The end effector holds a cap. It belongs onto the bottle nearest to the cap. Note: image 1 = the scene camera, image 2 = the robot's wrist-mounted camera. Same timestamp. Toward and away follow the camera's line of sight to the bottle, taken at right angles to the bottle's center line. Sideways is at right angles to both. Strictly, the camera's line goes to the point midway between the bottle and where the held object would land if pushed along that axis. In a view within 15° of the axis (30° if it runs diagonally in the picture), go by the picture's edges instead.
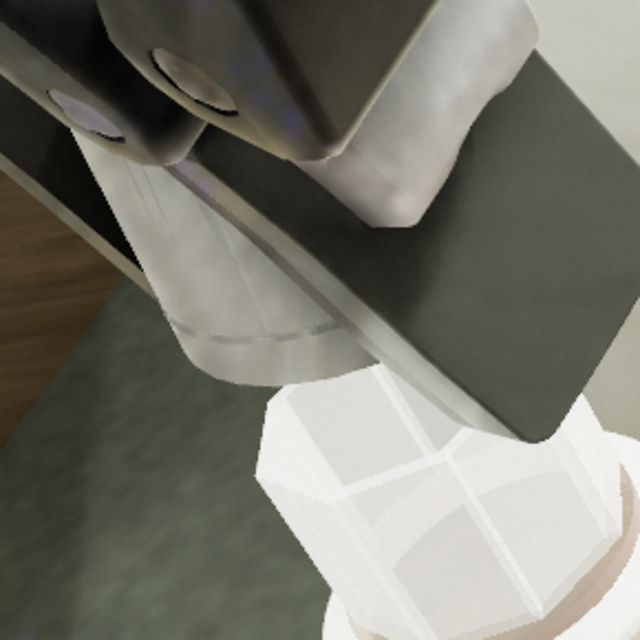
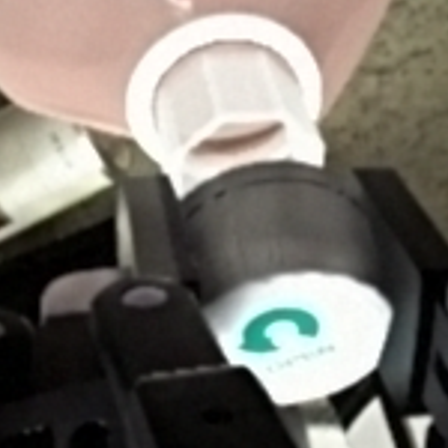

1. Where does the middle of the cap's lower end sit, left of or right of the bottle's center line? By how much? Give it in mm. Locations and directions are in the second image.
0.0 mm
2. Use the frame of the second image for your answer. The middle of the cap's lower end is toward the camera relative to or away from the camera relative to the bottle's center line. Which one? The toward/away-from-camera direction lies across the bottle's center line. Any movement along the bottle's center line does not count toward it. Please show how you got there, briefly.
The second image: leading end at (265, 236), bottle at (246, 176)
The first image: leading end at (370, 261), bottle at (395, 386)
Let g be the gap along the axis, d the offset away from the second image's camera, and s the offset to the right in the second image
s ≈ 0.0 mm
In the second image it looks 9.3 mm out along the axis: 0.64 g + 0.77 d = 9.3
In the first image it looks 3.5 mm across the axis (right is positive): 0.75 d - 0.67 s = 3.5
Solving: g = 8.9 mm, d = 4.7 mm
So: Away
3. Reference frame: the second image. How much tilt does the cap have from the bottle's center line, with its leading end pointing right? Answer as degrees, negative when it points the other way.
+4
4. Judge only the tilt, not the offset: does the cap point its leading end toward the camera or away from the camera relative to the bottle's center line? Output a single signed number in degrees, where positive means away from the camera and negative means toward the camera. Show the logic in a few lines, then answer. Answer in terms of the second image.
Leading end at (265, 236)
20 mm back along its center line: (285, 340)
If it were straight, that would be at (293, 331)
The difference has a component of 7.5 px away from the camera
At about 4.85 px/mm, that's 7.5 / 4.85 = 1.5 mm
Its rear end leans asin(1.5 / 20) = 4° that way, so its leading end points toward the camera
So: -4
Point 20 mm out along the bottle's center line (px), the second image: (273, 264)
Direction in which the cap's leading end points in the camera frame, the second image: [-0.01, -0.65, 0.76]
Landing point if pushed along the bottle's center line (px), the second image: (253, 199)
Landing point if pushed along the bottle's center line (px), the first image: (422, 346)
